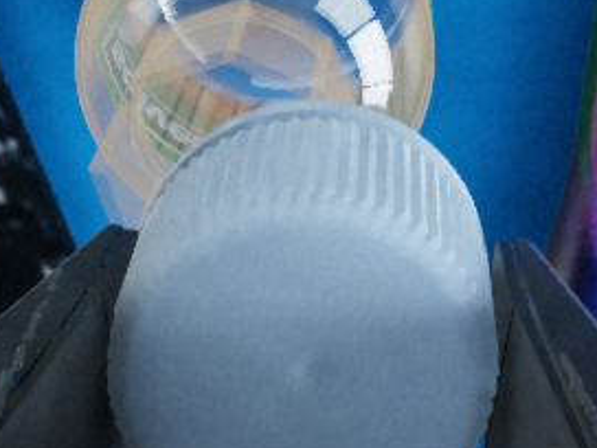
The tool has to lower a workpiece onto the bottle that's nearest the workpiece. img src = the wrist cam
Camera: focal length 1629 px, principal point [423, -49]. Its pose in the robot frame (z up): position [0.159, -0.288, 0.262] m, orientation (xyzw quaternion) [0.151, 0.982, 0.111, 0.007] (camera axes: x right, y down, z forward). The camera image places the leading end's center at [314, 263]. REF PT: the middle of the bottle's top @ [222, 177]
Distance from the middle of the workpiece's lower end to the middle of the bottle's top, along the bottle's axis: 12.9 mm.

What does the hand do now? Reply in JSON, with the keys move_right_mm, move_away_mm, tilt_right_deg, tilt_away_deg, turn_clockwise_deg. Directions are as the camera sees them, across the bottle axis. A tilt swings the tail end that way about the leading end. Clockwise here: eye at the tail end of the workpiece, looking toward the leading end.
{"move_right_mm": -10.1, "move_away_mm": -1.6, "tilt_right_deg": 0, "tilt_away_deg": 0, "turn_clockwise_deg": 0}

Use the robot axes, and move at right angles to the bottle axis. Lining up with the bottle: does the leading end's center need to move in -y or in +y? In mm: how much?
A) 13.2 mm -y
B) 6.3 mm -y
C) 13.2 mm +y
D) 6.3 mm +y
B

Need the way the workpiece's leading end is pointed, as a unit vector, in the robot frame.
[0.00, 0.00, -1.00]

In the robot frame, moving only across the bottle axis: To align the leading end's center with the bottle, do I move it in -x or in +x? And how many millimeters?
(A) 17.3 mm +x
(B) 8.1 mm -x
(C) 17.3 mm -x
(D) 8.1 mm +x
D

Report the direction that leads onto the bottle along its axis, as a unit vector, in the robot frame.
[0.00, 0.00, -1.00]
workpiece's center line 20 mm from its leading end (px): [303, 364]
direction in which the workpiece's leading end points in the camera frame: [-0.02, -0.22, 0.98]
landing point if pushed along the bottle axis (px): [319, 210]
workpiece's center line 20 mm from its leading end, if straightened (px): [302, 364]
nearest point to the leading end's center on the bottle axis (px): [208, 227]
